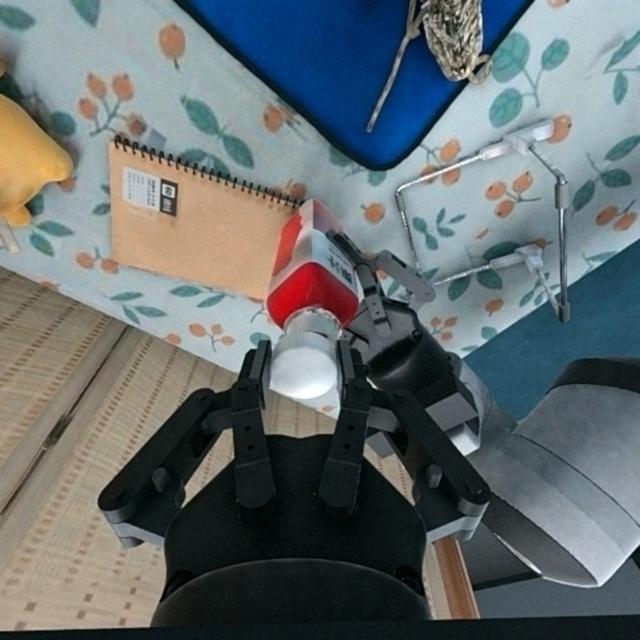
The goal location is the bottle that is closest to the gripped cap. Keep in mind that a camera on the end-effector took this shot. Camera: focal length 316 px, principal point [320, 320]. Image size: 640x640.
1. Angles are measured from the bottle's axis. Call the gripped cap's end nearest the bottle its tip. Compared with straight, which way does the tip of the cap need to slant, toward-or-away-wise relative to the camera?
Toward the camera
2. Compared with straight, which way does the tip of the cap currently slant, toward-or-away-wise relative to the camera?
Away from the camera
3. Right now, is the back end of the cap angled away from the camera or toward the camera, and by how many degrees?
Toward the camera, 8.6 degrees
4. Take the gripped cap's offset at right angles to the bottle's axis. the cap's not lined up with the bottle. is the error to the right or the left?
to the left
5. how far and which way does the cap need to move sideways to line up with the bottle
5.2 mm right
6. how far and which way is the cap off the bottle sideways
5.2 mm left
